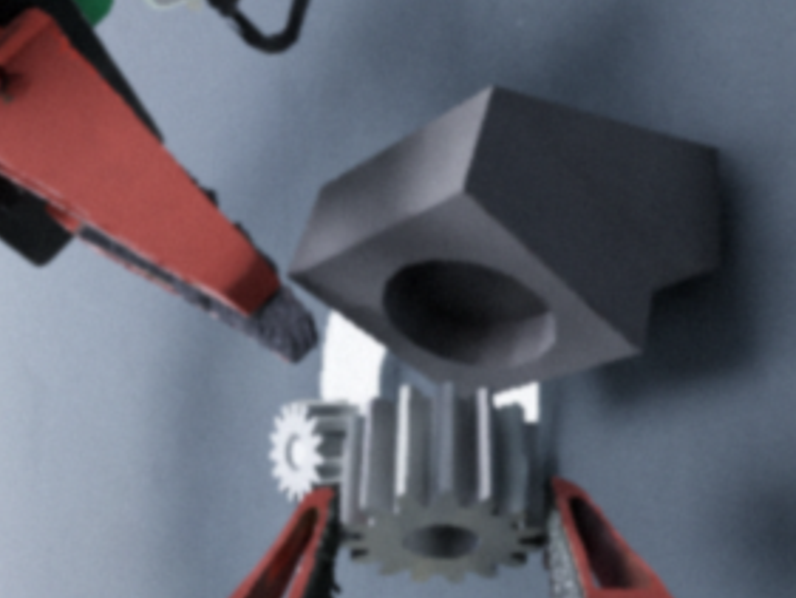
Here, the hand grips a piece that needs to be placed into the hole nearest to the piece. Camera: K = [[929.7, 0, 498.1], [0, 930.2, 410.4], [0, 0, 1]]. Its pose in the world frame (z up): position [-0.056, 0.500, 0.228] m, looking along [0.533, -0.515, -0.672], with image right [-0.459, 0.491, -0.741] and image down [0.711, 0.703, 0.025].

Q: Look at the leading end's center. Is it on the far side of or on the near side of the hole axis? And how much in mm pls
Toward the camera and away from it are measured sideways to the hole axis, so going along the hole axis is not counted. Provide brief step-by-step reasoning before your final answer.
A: Leading end at (442, 437), hole at (468, 317)
Gap along the axis ≈ 41.2 mm
Pushed straight in, it lands at (482, 288)
Its miss has a component of 31.9 px to the near side
Scale that way ≈ 2.34 px/mm
Offset = 31.9 / 2.34 = 13.6 mm
Answer: Near side, 13.6 mm

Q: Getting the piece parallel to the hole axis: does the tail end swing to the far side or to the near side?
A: Far side

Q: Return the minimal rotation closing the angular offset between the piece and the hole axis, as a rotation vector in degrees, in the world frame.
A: [9, 1, -10]

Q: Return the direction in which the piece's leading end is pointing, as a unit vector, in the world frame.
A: [-0.29, -0.88, -0.37]
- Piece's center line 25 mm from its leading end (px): (441, 541)
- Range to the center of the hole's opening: 23.6 cm
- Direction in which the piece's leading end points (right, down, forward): [-0.02, -0.83, 0.55]
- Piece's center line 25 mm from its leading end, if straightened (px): (415, 542)
